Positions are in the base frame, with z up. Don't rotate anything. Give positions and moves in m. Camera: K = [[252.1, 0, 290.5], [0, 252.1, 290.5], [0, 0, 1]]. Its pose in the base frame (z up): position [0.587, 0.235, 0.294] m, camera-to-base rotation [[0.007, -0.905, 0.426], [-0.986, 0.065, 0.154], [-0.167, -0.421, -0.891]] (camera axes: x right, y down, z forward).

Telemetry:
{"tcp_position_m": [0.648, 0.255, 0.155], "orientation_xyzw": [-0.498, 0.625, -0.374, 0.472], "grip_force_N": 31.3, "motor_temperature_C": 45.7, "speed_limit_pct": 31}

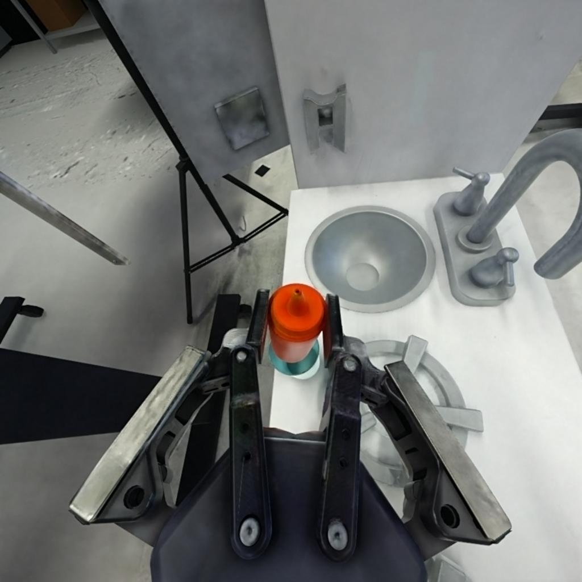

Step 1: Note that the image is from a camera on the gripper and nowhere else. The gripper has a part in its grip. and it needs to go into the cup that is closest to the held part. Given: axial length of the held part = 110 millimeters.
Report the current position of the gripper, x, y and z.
[0.648, 0.255, 0.155]

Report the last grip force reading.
31.3 N
